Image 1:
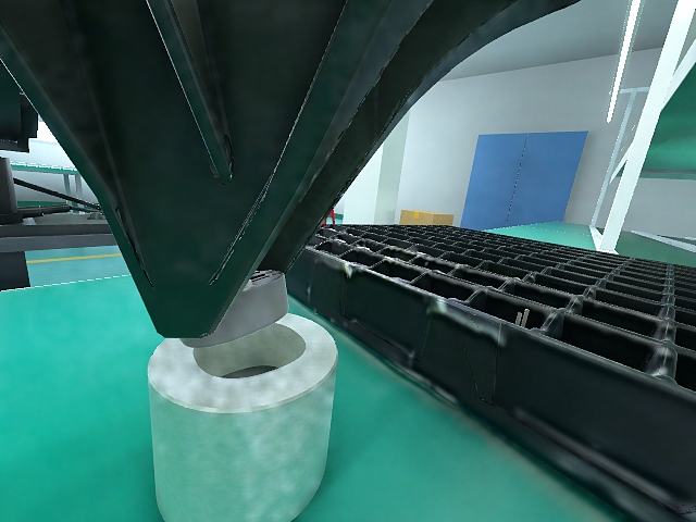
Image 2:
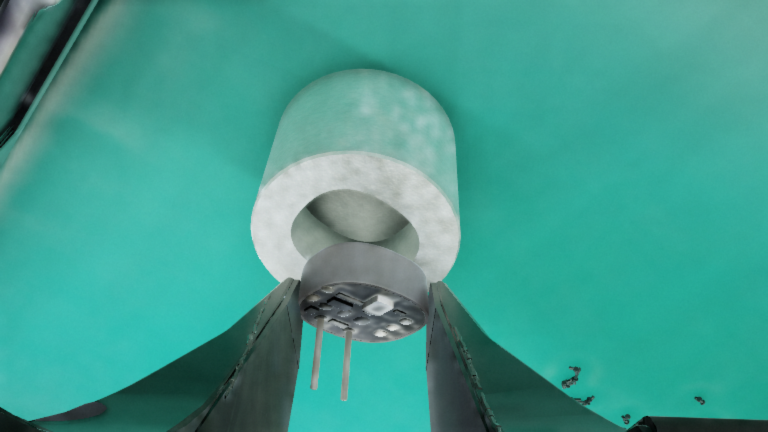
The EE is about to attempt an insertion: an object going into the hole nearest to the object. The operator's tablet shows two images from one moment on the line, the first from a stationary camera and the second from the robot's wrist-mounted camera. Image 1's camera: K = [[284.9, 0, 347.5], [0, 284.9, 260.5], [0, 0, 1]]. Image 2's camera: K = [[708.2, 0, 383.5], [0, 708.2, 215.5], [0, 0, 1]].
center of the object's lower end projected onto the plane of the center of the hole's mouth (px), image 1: [237, 348]
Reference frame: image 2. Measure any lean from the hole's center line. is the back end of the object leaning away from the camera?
yes
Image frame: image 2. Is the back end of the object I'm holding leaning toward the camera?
No.
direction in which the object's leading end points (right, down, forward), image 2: [0.04, -0.82, 0.57]
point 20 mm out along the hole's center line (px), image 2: [347, 304]
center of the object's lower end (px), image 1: [237, 323]
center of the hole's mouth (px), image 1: [252, 345]
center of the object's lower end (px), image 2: [365, 272]
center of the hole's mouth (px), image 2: [355, 239]
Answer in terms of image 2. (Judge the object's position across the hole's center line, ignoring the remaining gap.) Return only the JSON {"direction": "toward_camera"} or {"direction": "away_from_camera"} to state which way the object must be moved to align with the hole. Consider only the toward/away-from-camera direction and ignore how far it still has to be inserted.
{"direction": "toward_camera"}
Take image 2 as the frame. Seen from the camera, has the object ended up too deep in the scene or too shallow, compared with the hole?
Too deep
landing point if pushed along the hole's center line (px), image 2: [367, 249]
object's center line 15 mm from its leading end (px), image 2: [361, 335]
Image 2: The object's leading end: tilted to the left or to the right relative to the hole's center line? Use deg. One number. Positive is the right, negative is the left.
-2
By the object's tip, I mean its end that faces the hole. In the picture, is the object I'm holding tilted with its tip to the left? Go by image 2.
Yes
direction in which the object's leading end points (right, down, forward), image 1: [0.17, 0.97, 0.19]
